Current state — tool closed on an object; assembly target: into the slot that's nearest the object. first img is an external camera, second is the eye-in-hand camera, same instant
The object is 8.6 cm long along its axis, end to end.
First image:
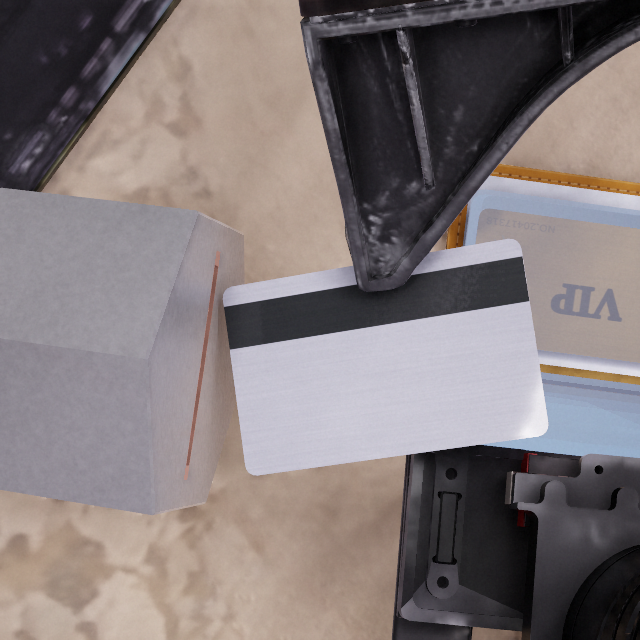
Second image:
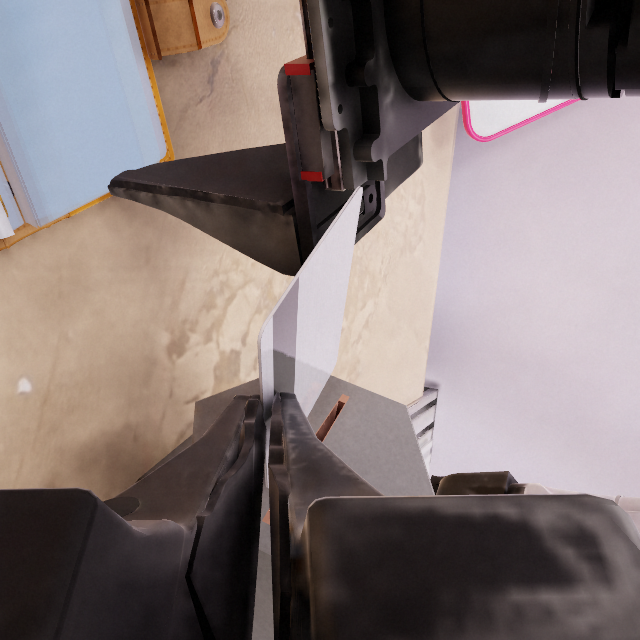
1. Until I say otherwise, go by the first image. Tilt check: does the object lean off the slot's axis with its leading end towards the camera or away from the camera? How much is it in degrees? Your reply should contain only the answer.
2° away
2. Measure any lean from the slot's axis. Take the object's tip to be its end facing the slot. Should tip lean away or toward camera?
toward
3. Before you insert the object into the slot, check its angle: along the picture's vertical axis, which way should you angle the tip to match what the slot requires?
Up
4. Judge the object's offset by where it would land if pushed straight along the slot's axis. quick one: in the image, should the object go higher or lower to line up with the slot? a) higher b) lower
a
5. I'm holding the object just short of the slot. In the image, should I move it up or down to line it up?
up
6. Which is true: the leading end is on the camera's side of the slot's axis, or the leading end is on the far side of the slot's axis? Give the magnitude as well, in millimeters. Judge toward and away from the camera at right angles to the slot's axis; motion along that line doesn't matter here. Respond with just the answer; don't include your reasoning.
5 mm to the far side
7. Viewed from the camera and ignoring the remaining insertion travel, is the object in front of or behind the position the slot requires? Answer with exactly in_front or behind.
behind
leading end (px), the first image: [234, 382]
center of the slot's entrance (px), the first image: [202, 365]
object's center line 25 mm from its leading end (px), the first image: [318, 368]
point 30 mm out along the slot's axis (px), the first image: [305, 379]
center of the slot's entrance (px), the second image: [310, 451]
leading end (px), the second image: [303, 422]
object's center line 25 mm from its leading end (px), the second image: [306, 385]
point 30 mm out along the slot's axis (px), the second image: [322, 389]
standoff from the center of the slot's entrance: 8 mm
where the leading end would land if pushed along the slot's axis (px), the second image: [300, 438]
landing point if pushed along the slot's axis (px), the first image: [206, 378]
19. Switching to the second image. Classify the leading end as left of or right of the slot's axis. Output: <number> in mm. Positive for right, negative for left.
-4
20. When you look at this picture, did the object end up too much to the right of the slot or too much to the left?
left
